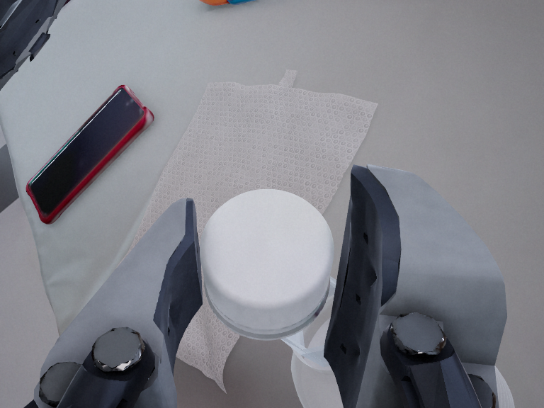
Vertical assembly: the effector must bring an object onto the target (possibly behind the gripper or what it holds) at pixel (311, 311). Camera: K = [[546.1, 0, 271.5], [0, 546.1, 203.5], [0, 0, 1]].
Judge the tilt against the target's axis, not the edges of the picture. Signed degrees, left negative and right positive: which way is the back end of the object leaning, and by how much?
+26.1°
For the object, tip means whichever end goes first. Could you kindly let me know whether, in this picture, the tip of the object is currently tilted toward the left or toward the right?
The tip is tilted toward the left.
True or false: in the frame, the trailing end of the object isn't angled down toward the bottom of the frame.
True
